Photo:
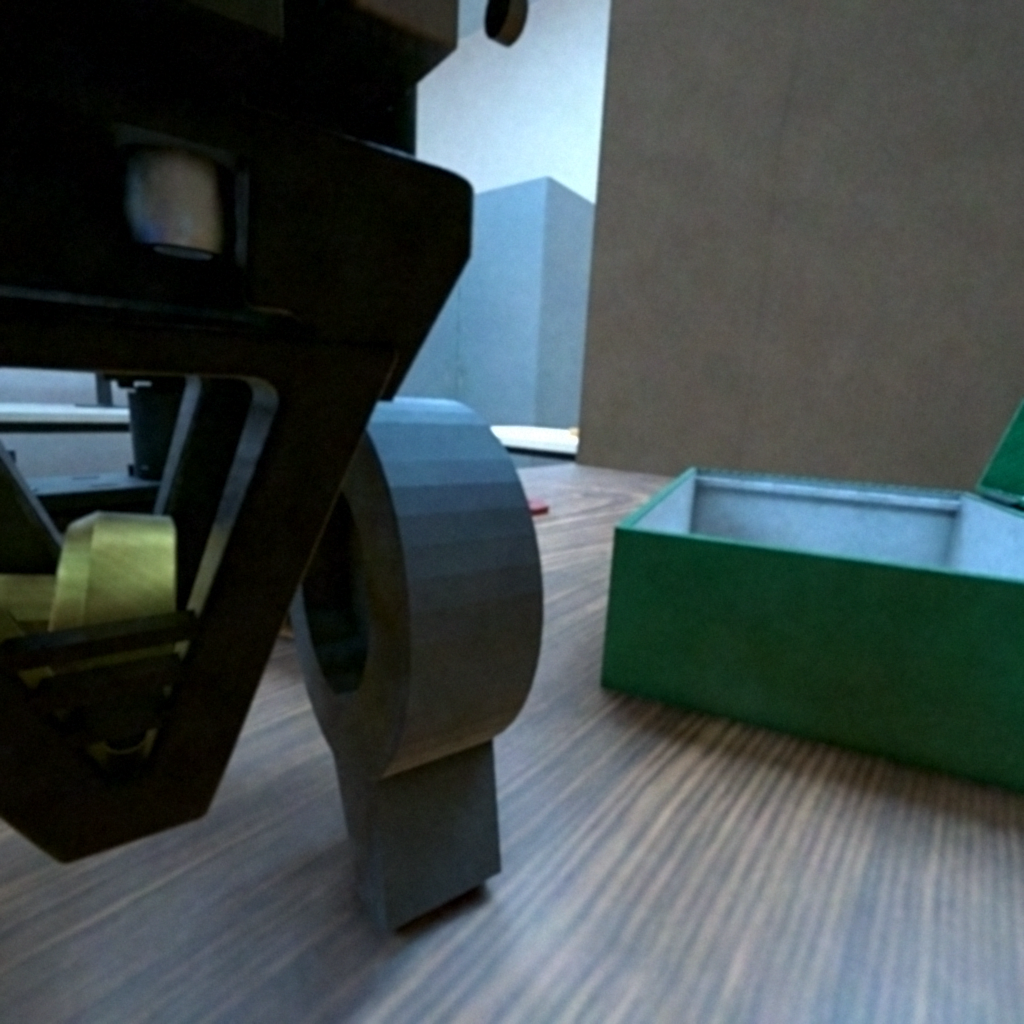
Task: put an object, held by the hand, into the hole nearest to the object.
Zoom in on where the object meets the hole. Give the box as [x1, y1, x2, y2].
[10, 340, 480, 810]
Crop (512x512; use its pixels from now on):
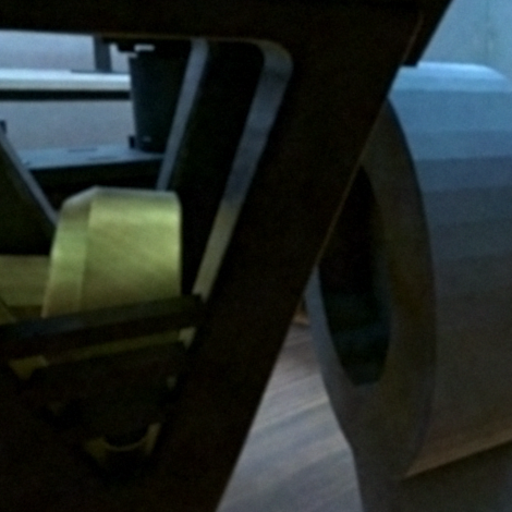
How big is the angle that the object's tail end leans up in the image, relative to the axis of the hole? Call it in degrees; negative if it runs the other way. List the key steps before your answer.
Leading end at x=162, y=334
10 mm back along its center line: x=69, y=339
If it were straight, that would be at x=69, y=350
The difference has a component of 11.4 px up in the image
At about 7.98 px/mm, that's 11.4 / 7.98 = 1.4 mm
Its tail end leans asin(1.4 / 10) = 8° that way, so its leading end points down in the image
Final answer: 8
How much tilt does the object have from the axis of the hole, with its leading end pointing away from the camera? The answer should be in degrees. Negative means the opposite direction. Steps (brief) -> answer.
If it were straight, the object would be seen about 88° from end-on
It's seen about 86° from end-on
Its tail end leans 88 - 86 = 2° toward the camera, so its leading end points away from the camera
Final answer: 2
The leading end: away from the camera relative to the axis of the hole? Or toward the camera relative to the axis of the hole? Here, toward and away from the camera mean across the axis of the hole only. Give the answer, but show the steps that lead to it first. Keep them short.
Leading end at x=162, y=334, hole at x=347, y=266
Gap along the axis ≈ 26.8 mm
Pushed straight in, it lands at x=358, y=300
Its miss has a component of 7.0 px toward the camera
Scale that way ≈ 1.78 px/mm
Offset = 7.0 / 1.78 = 3.9 mm
Final answer: Toward
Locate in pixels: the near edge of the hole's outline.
x=388, y=256
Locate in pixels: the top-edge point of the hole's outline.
x=332, y=146
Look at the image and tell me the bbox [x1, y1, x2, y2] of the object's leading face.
[146, 196, 181, 490]
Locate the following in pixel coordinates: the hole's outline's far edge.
x=317, y=273
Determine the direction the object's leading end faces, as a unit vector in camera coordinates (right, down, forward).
[0.81, 0.08, 0.58]
